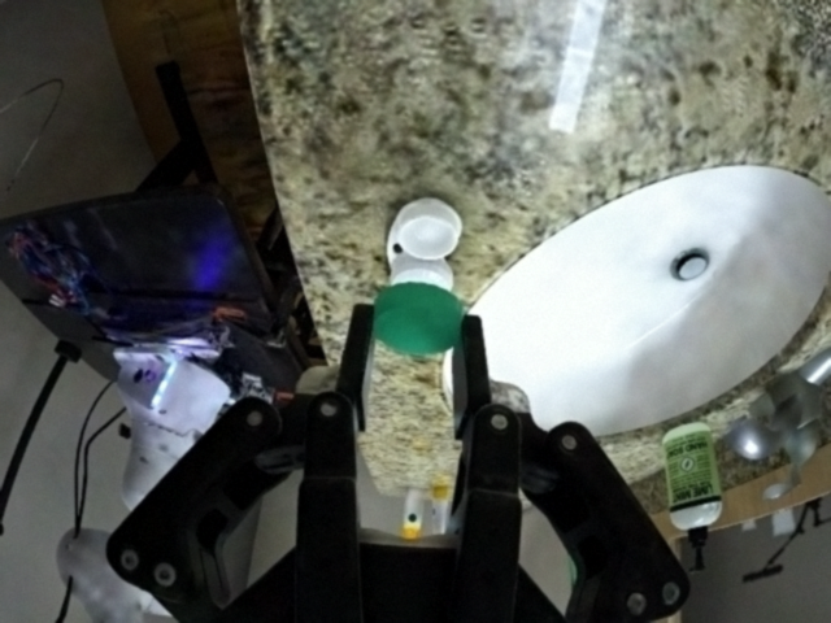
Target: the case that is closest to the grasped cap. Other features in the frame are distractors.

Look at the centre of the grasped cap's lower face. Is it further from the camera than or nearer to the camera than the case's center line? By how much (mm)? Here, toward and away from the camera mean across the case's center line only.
nearer, 8 mm
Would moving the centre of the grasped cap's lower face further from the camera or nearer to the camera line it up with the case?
further
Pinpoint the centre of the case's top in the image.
[427, 238]
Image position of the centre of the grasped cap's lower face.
[419, 311]
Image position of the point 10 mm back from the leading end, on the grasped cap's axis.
[415, 336]
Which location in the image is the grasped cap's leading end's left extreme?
[373, 306]
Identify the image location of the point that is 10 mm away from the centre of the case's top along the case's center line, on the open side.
[425, 254]
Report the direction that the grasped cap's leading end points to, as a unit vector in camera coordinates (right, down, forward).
[0.11, -0.80, 0.59]
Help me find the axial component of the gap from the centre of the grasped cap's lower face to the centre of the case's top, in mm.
46 mm
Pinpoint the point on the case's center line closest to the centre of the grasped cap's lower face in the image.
[417, 325]
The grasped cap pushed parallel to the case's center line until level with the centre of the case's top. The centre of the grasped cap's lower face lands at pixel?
[428, 224]
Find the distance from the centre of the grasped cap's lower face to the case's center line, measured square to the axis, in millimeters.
8 mm
